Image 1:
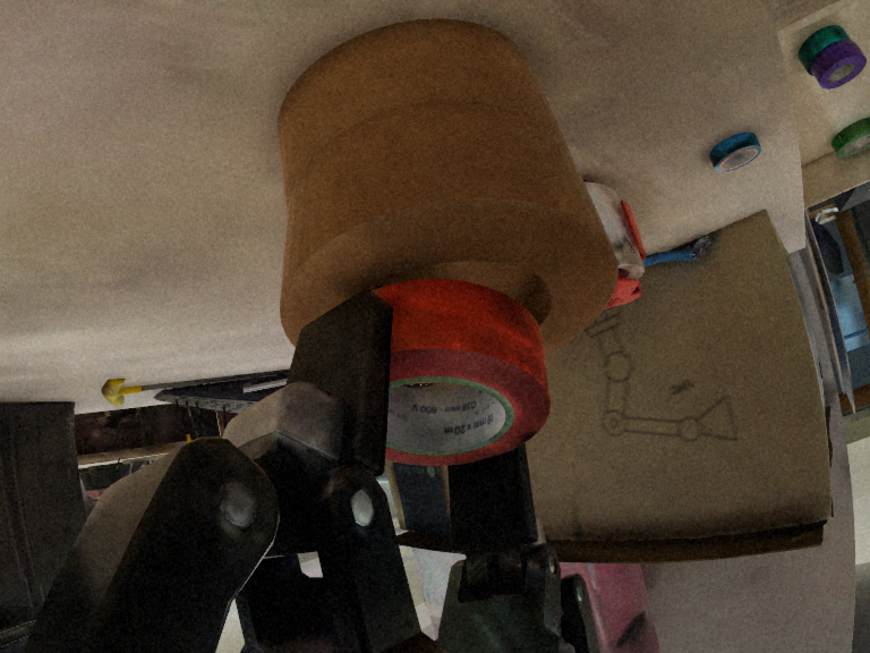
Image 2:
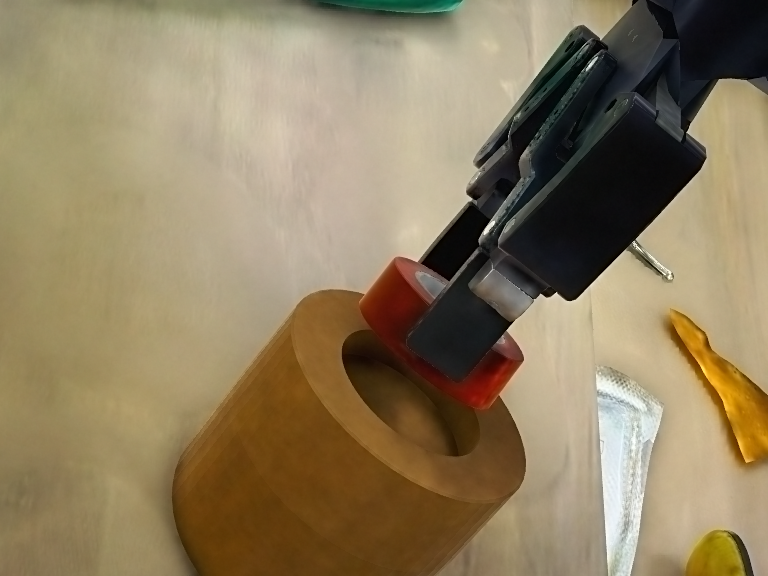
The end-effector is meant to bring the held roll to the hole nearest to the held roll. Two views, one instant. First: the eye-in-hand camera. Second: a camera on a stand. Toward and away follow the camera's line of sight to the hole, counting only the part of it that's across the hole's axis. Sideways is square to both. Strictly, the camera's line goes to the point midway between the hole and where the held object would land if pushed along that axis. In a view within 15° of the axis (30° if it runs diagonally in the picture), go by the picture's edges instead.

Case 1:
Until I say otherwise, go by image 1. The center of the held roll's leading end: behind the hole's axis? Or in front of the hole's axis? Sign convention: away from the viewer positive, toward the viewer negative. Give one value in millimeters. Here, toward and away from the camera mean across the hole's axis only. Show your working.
Image 1: leading end at (436, 354), hole at (454, 321)
Image 2: leading end at (423, 354), hole at (412, 391)
Let g be the gap along the axis, d the offset away from image 1's camera, and s the offset to the right in image 1
s ≈ -5.8 mm
In image 1 it looks 7.5 mm out along the axis: 0.88 g + 0.47 d + 0.01 s = 7.5
In image 2 it looks 11.1 mm out along the axis: 0.88 g - 0.45 d - 0.12 s = 11.1
Solving: g = 10.2 mm, d = -3.1 mm
So: -3.1

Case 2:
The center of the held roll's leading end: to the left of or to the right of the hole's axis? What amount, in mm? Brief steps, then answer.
Leading end at (436, 354), hole at (454, 321)
Gap along the axis ≈ 10.2 mm
Pushed straight in, it lands at (431, 318)
Its miss has a component of 22.0 px to the left
Scale that way ≈ 3.82 px/mm
Offset = 22.0 / 3.82 = 5.8 mm
So: 5.8 mm left

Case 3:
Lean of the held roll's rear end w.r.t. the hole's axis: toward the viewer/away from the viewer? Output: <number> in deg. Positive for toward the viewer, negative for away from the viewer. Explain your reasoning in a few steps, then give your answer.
If it were straight, the held roll would be seen about 66° from end-on
It's seen about 52° from end-on
Its rear end leans 66 - 52 = 14° toward the viewer, so its leading end points away from the viewer
So: +14
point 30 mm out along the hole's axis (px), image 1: (471, 430)
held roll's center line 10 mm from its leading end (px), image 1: (436, 387)
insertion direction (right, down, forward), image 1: [-0.12, -0.87, 0.47]
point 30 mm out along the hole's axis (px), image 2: (468, 325)
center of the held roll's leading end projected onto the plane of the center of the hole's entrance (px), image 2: (404, 376)
